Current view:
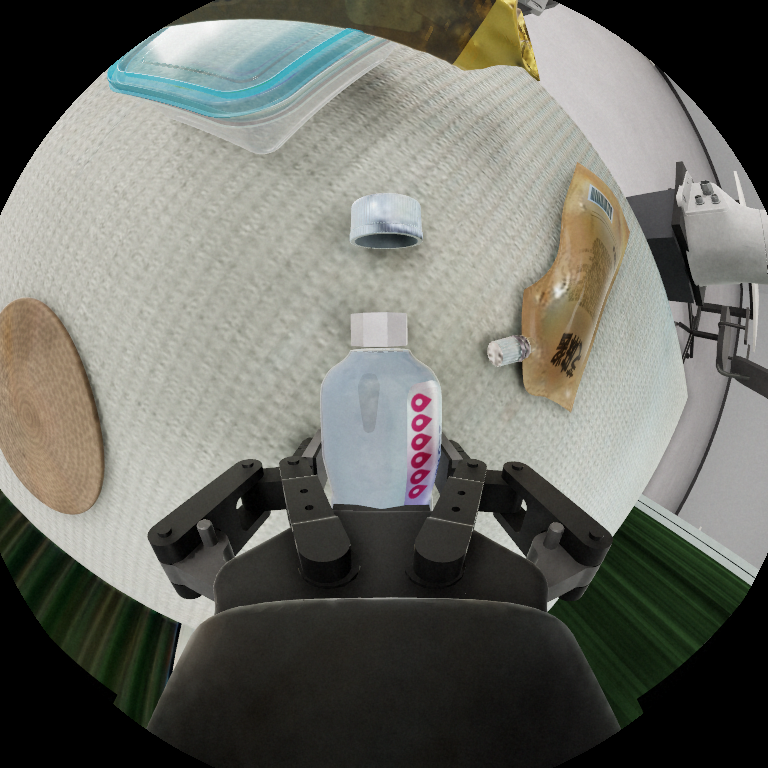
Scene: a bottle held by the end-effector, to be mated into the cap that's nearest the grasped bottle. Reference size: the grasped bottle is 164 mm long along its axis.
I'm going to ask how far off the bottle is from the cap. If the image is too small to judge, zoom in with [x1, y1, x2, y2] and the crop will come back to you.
[230, 120, 610, 500]
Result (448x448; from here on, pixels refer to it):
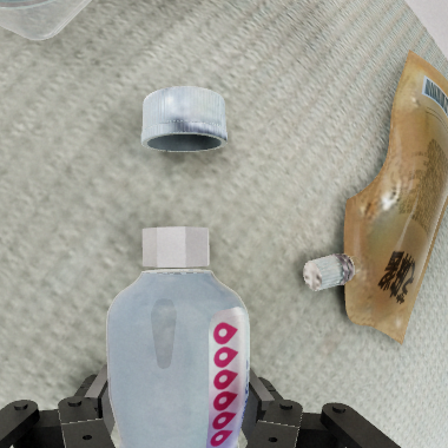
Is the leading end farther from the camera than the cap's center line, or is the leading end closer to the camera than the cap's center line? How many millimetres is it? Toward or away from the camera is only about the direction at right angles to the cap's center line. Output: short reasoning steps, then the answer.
Leading end at (176, 228), cap at (184, 143)
Gap along the axis ≈ 31.3 mm
Pushed straight in, it lands at (176, 145)
Its miss has a component of 2.4 px farther from the camera
Scale that way ≈ 0.6 px/mm
Offset = 2.4 / 0.6 = 4.0 mm
So: 4.0 mm farther
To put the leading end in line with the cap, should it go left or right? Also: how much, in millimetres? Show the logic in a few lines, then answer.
Leading end at (176, 228), cap at (184, 143)
Gap along the axis ≈ 31.3 mm
Pushed straight in, it lands at (176, 145)
Its miss has a component of 8.1 px left
Scale that way ≈ 2.77 px/mm
Offset = 8.1 / 2.77 = 2.9 mm
So: 2.9 mm right
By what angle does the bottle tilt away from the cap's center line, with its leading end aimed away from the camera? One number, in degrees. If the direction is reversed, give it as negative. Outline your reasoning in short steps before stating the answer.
If it were straight, the bottle would be seen about 91° from end-on
It's seen about 88° from end-on
Its rear end leans 91 - 88 = 3° closer to the camera, so its leading end points farther from the camera
So: 3
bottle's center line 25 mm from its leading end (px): (176, 294)
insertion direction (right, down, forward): [0.00, -0.97, -0.26]
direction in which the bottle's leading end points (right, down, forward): [0.00, -0.98, -0.20]
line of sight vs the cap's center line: 77 deg
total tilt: 3 deg
